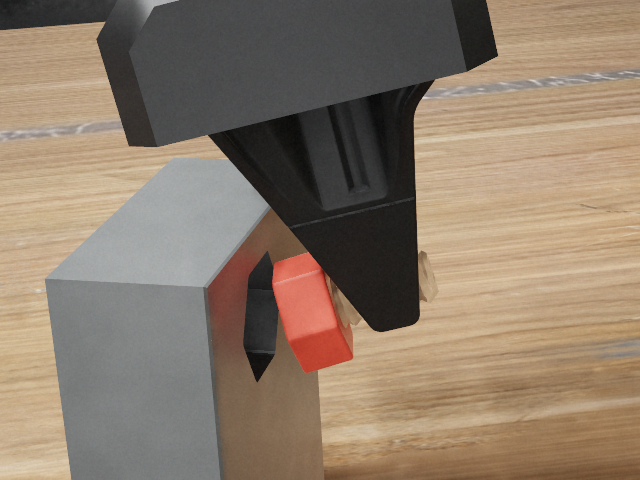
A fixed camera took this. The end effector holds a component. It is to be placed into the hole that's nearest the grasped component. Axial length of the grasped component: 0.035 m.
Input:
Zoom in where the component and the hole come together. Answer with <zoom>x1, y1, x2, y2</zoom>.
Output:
<zoom>160, 140, 500, 480</zoom>
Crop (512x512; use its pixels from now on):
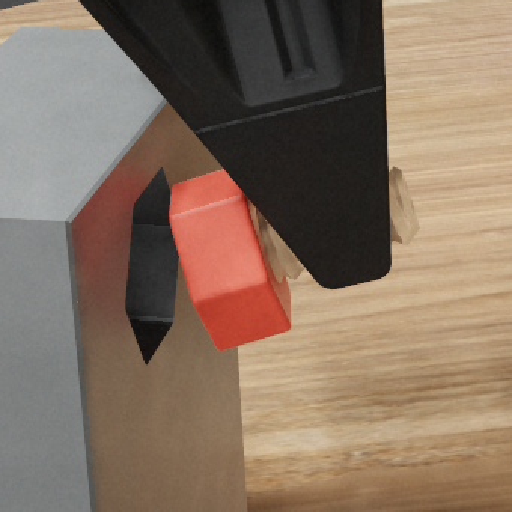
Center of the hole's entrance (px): (154, 265)
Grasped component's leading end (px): (193, 268)
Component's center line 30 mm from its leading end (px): (378, 211)
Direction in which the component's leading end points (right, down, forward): [-0.95, 0.30, 0.11]
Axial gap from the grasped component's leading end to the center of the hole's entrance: 6.4 mm
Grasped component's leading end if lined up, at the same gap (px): (193, 267)
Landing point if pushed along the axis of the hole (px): (154, 266)
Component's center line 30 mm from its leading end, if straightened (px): (384, 279)

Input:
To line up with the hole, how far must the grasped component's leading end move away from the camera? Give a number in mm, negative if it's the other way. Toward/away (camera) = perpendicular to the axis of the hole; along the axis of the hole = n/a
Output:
0.0

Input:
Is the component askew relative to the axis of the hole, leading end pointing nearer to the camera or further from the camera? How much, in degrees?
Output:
Nearer, 6°

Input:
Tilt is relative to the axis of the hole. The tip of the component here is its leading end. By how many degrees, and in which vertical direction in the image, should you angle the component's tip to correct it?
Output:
20° up
